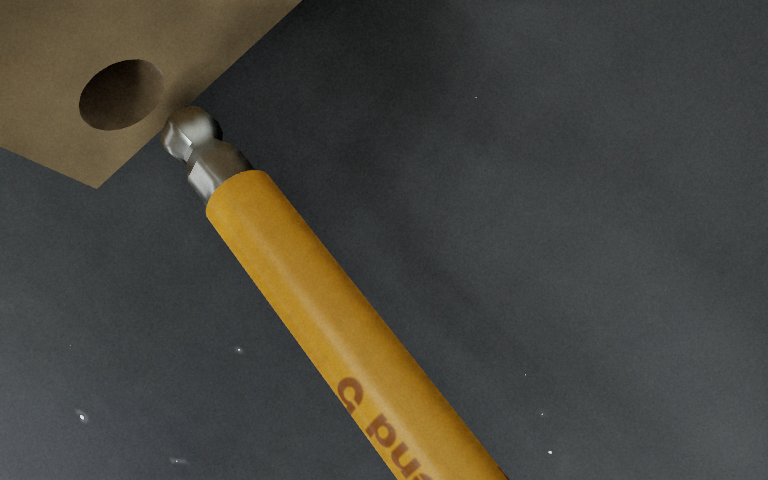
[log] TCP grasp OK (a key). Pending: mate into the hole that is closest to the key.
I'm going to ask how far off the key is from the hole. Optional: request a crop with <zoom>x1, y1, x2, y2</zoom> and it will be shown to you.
<zoom>0, 0, 330, 330</zoom>
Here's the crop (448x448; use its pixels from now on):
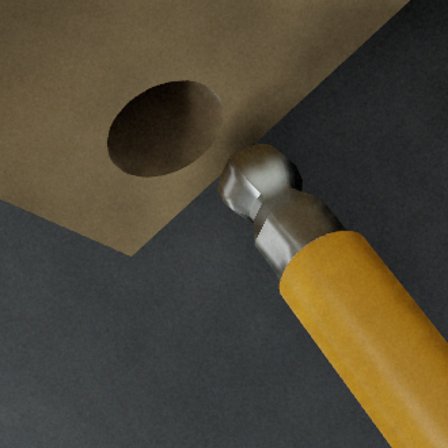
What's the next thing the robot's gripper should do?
Move the key 3.2 mm to the left and 6.0 mm toward the viewer. Then guide it straight in.
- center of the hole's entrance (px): (167, 130)
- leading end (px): (246, 165)
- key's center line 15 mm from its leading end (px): (346, 297)
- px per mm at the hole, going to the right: 13.4
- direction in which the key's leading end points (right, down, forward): [-0.60, -0.72, 0.34]
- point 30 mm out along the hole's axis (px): (391, 428)
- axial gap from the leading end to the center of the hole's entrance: 2.2 mm
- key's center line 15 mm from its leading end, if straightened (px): (348, 295)
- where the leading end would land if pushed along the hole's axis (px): (233, 148)
